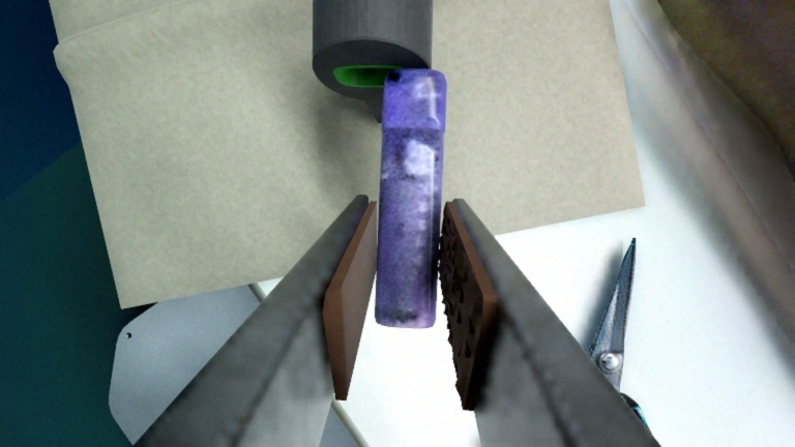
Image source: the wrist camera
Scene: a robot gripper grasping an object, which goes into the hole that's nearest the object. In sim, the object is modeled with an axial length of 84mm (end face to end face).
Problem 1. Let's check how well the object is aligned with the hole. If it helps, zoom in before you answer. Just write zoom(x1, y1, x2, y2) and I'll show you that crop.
zoom(270, 0, 550, 280)
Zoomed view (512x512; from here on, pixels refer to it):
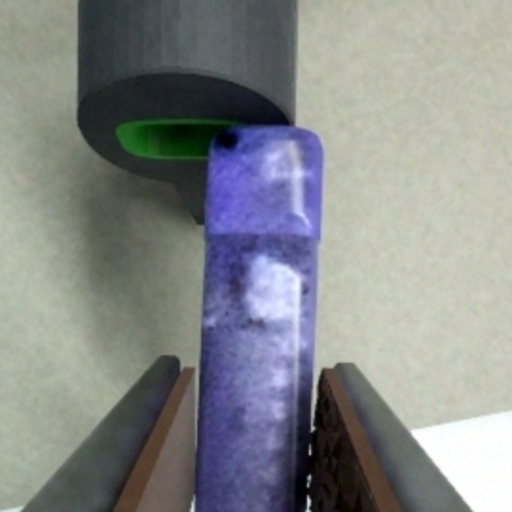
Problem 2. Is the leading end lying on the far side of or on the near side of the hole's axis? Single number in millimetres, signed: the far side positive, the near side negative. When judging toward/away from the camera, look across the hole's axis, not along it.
-4.0
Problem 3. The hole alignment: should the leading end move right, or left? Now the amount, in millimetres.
Left, 14.5 mm
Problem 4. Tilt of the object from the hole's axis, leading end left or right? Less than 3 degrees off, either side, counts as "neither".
neither
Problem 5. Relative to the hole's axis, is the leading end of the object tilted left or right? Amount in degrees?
Right, 1 degree
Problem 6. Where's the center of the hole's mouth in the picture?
(188, 141)
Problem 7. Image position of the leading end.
(266, 138)
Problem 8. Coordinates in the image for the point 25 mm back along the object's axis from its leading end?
(260, 275)
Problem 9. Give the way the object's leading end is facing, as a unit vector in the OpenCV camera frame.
[0.04, -1.00, -0.03]
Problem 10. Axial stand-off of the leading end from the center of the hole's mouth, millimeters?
1.0 mm
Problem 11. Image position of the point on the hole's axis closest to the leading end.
(188, 146)
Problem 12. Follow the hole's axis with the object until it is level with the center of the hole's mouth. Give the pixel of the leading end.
(266, 132)
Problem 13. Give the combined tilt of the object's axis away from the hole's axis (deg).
1 degree
